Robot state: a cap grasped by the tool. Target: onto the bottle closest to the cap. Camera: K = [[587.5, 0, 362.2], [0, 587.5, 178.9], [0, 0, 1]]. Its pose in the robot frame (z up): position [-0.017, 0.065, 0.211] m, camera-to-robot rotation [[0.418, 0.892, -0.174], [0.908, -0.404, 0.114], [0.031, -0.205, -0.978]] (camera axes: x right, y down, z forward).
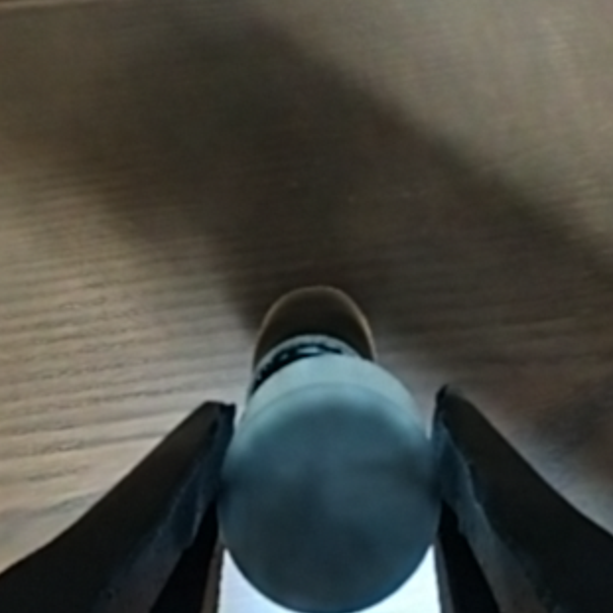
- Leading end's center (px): [331, 454]
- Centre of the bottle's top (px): [308, 415]
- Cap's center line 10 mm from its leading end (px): [330, 482]
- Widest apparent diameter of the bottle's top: 129 px
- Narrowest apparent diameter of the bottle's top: 120 px
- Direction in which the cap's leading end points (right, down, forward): [-0.04, 0.09, 1.00]
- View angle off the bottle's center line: 11°
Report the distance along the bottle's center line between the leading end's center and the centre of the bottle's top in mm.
Can't tell exactly when looking along the axis: probably 26 to 39 mm. A side view would help.
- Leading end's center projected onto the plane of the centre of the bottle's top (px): [334, 416]
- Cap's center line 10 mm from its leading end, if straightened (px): [329, 472]
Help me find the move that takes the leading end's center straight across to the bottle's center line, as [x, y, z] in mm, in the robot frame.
[-2.5, -4.7, 0.0]
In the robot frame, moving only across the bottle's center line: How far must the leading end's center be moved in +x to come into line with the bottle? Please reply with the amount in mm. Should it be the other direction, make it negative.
-2.5
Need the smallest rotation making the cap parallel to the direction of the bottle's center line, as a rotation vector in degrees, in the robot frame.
[-2, -7, 0]
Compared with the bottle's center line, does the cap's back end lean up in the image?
No
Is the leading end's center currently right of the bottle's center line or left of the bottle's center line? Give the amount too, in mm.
Right, 5.3 mm
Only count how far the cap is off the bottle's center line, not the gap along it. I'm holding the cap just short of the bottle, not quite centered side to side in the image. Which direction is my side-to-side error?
Rightward.
